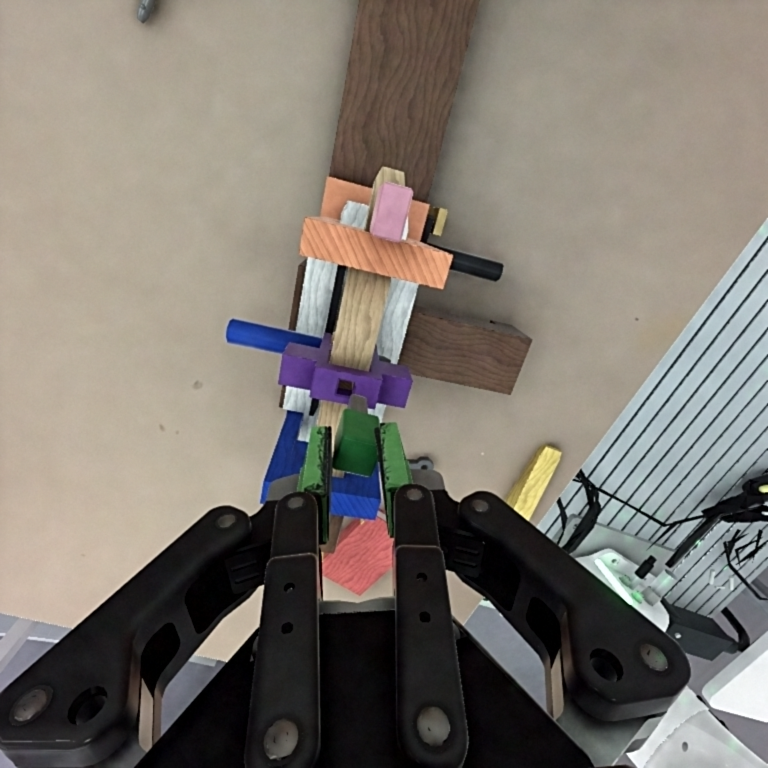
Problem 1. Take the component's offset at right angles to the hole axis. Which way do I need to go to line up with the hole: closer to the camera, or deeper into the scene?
Deeper into the scene.
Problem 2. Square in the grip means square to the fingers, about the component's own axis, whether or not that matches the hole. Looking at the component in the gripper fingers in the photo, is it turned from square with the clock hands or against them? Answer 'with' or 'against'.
with
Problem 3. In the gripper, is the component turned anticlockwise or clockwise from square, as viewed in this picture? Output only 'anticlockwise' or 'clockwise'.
clockwise
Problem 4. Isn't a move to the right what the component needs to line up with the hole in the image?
No
